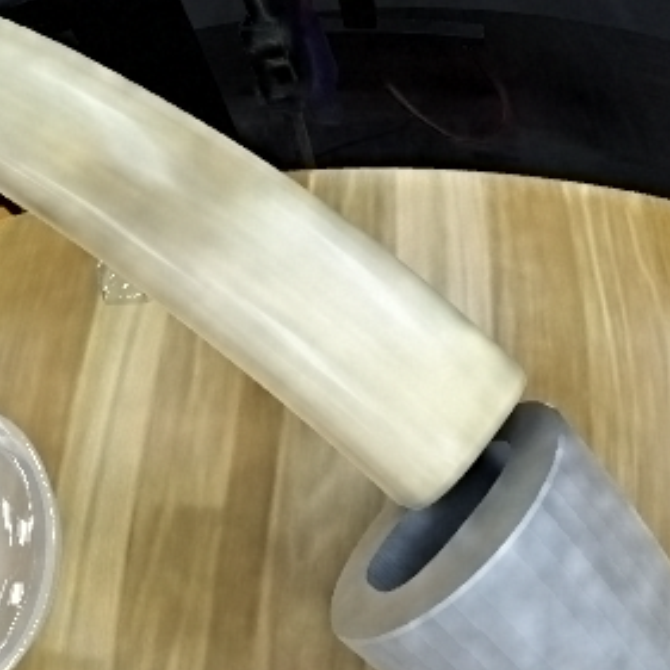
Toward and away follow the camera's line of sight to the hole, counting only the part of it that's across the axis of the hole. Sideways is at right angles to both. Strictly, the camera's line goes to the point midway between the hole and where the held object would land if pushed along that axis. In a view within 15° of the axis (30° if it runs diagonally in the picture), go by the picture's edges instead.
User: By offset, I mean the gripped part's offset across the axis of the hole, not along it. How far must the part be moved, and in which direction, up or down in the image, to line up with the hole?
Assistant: 10.4 mm down
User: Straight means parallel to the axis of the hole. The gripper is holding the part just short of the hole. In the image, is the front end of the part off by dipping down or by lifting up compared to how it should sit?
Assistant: up
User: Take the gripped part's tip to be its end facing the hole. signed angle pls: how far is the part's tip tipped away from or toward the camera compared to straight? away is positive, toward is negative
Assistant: -3°
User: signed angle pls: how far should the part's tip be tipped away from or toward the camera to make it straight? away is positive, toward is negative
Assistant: +3°
